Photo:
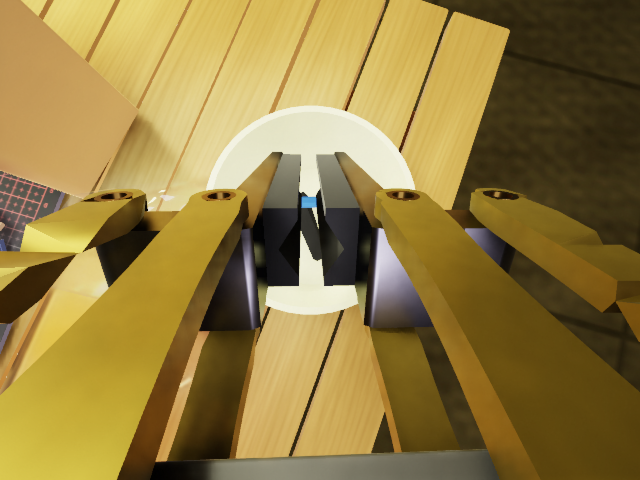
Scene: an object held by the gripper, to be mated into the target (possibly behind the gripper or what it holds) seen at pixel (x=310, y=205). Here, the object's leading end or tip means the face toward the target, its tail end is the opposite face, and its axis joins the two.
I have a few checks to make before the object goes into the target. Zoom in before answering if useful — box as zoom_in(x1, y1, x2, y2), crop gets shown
zoom_in(80, 60, 420, 400)
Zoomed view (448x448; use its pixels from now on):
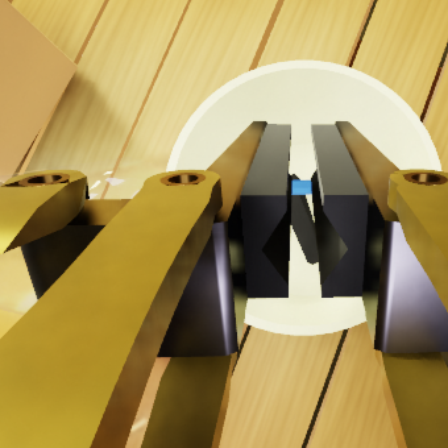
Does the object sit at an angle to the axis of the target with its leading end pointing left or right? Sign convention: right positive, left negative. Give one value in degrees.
-2
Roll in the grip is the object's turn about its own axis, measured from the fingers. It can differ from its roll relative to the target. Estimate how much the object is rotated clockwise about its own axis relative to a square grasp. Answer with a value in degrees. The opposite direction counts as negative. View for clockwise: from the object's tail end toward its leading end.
-1
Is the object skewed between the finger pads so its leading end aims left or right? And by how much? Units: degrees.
0°
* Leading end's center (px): (301, 188)
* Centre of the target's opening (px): (303, 192)
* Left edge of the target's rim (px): (172, 192)
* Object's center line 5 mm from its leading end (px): (301, 185)
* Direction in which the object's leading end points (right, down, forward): [-0.04, 0.13, 0.99]
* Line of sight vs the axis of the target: 14°
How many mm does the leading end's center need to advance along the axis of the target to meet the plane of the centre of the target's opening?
Can't tell exactly from nearly end-on: probably 0 to 7 mm. A look from the side would settle it.
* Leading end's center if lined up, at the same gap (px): (303, 189)
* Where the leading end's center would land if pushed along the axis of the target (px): (301, 190)
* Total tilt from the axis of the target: 2°
